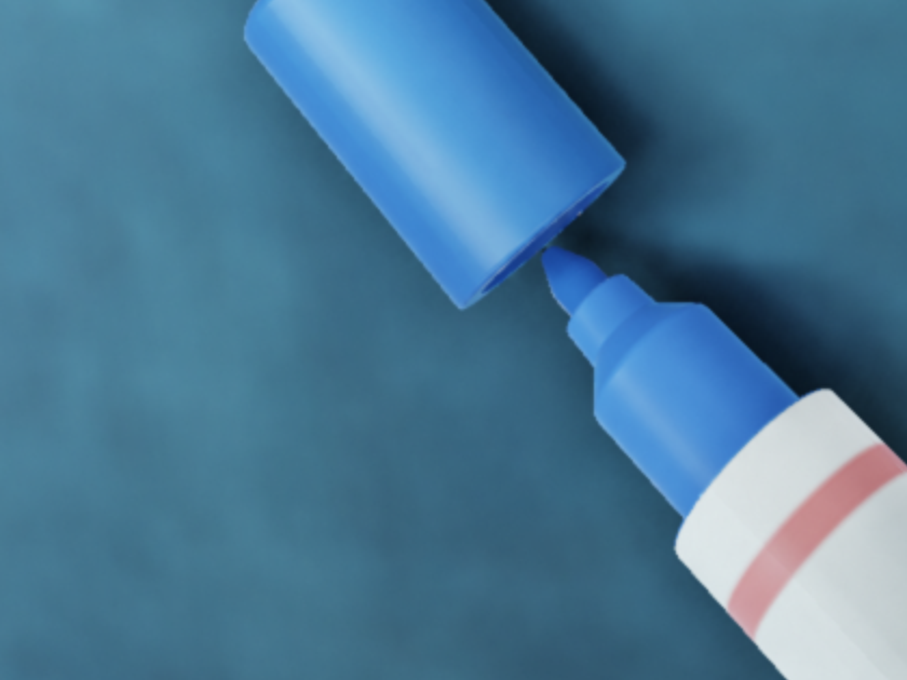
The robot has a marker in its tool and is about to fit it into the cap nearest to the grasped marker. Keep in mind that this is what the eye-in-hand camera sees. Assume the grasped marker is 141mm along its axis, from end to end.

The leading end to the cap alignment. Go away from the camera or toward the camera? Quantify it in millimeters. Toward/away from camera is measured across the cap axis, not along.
Hard to tell from this view: somewhere between 13 mm toward and 0 mm. A closer look or another angle would help.
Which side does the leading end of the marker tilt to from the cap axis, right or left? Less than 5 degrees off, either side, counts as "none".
none
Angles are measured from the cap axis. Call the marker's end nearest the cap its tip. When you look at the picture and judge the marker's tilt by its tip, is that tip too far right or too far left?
The tip is too far left.
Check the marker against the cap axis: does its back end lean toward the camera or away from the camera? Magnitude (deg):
18 degrees toward
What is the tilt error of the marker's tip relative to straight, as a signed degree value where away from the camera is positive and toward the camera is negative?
+18°
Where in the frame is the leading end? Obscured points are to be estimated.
(546, 251)
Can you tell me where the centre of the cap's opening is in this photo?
(544, 237)
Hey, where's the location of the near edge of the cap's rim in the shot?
(541, 233)
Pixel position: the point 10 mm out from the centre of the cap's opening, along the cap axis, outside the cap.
(622, 329)
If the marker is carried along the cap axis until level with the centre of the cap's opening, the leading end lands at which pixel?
(541, 244)
